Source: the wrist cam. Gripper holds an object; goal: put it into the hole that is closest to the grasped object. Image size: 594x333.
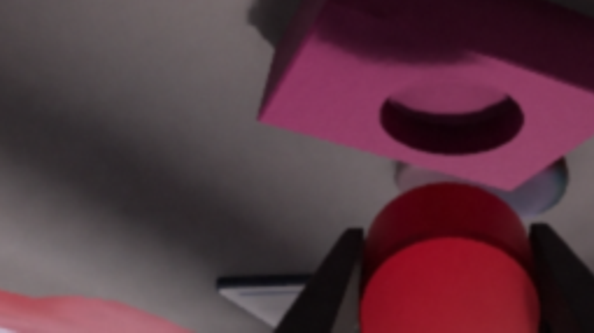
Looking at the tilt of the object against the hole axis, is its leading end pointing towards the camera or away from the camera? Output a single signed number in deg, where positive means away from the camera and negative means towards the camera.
34
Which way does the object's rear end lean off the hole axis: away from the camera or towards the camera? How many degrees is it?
Towards, 34°
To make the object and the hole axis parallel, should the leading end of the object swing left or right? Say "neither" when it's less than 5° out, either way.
neither
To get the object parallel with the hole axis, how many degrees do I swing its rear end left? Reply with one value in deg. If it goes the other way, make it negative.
3
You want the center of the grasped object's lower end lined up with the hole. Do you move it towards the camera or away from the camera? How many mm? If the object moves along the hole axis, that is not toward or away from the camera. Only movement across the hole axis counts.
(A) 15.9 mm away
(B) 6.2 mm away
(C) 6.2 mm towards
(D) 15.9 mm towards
B
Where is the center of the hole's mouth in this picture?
(450, 120)
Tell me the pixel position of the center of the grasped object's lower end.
(447, 257)
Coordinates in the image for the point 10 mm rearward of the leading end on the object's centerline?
(449, 297)
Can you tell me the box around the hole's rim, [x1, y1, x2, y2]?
[379, 79, 523, 155]
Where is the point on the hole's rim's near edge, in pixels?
(451, 79)
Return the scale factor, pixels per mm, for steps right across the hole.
4.5
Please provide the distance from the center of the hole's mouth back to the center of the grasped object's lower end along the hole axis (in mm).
31.5 mm
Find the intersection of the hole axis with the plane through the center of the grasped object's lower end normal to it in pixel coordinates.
(448, 268)
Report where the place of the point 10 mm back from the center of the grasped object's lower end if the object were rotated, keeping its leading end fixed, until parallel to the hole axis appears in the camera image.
(445, 318)
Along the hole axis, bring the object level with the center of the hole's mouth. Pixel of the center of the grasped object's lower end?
(449, 105)
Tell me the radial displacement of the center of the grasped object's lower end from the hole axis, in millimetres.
6.2 mm
